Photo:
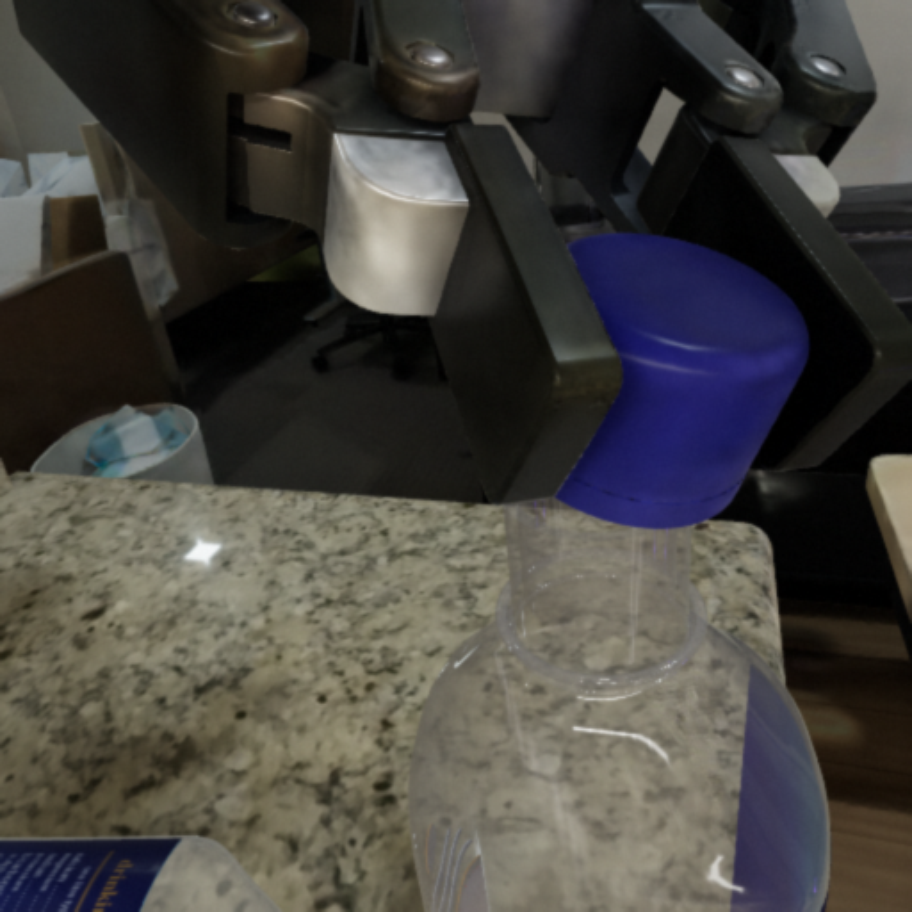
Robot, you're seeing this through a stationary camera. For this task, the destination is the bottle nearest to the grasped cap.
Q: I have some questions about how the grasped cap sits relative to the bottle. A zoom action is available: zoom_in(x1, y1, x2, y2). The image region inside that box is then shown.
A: zoom_in(390, 220, 890, 720)
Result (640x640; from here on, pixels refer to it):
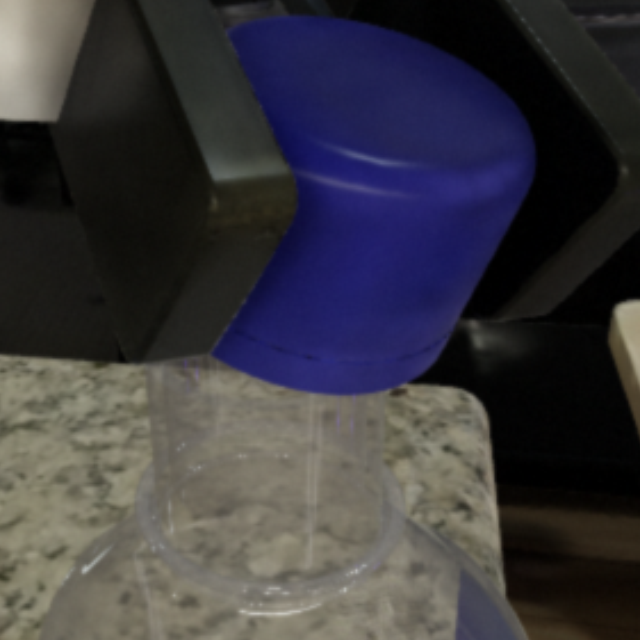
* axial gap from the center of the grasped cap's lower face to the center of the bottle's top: 8.2 mm
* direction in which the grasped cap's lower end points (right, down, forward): [-0.14, 0.75, 0.65]
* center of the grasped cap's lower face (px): [293, 285]
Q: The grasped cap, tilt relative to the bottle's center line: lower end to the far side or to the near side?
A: far side
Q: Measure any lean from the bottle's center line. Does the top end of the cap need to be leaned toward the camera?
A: No
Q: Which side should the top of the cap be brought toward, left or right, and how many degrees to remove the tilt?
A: Left, 16°
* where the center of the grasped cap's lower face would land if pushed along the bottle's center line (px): [293, 356]
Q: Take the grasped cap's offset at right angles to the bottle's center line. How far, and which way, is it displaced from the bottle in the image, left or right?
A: 3.2 mm right
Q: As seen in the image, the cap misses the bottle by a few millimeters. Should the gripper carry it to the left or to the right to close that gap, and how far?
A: To the left, 3.2 mm
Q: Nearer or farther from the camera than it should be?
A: nearer
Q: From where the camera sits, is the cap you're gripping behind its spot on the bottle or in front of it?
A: In front
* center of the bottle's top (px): [262, 342]
